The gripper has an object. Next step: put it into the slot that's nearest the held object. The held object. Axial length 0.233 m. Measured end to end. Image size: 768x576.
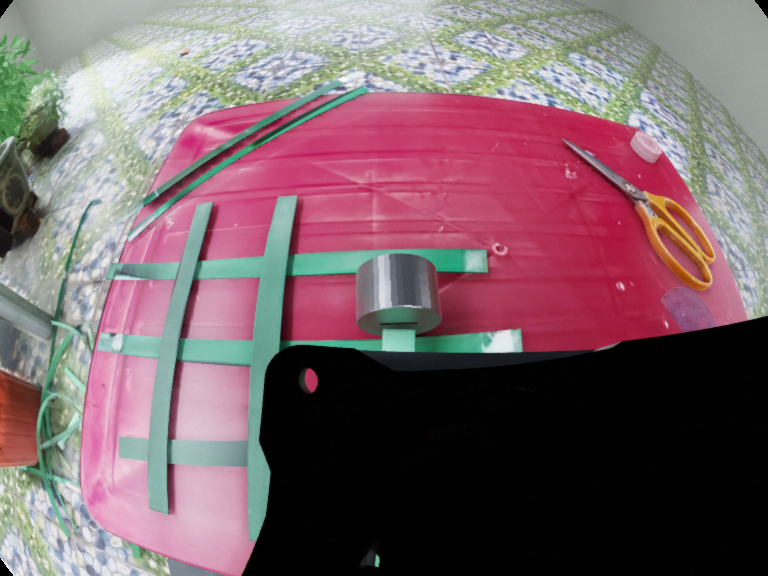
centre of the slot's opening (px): (399,323)
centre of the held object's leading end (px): (399,329)
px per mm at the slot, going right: 2.1
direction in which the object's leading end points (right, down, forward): [0.03, -0.90, 0.44]
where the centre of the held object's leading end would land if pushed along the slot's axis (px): (398,326)
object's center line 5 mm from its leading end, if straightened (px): (399,339)
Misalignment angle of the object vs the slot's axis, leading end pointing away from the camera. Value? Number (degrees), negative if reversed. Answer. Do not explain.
0
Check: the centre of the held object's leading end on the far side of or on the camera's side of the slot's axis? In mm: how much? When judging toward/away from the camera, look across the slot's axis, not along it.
4 mm to the far side
